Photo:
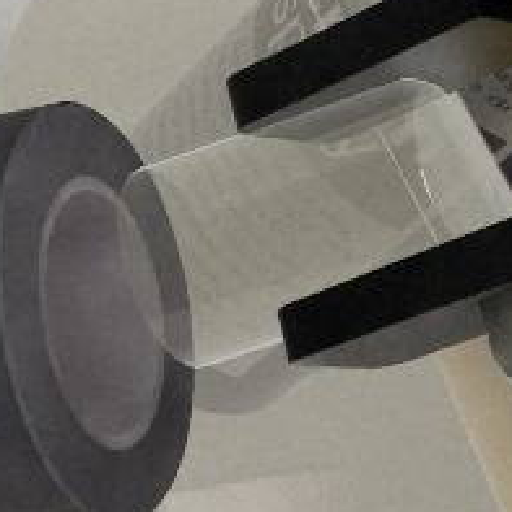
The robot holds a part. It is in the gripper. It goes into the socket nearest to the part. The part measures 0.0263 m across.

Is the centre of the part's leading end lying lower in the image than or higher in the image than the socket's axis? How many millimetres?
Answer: higher, 4.2 mm

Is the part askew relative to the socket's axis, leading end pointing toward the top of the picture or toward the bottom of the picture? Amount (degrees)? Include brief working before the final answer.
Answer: Leading end at (172, 267)
30 mm back along its center line: (388, 195)
If it were straight, that would be at (398, 231)
The difference has a component of 37.3 px toward the top of the picture
At about 8.32 px/mm, that's 37.3 / 8.32 = 4.5 mm
Its back end leans asin(4.5 / 30) = 9° that way, so its leading end points toward the bottom of the picture
Final answer: down, 9°

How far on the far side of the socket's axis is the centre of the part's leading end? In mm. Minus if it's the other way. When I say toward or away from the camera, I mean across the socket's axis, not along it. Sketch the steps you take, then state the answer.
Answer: Leading end at (172, 267), socket at (104, 312)
Gap along the axis ≈ 3.4 mm
Pushed straight in, it lands at (148, 271)
Its miss has a component of 50.0 px further from the camera
Scale that way ≈ 3.43 px/mm
Offset = 50.0 / 3.43 = 14.6 mm
Final answer: +14.6

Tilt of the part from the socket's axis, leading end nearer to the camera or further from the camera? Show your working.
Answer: If it were straight, the part would be seen about 66° from end-on
It's seen about 65° from end-on
Its back end leans 66 - 65 = 1° nearer to the camera, so its leading end points further from the camera
Final answer: further

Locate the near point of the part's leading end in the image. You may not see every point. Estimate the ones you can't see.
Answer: (125, 275)

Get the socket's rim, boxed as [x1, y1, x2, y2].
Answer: [45, 190, 158, 435]

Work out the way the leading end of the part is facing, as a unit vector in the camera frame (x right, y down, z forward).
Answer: [-0.80, 0.27, 0.54]
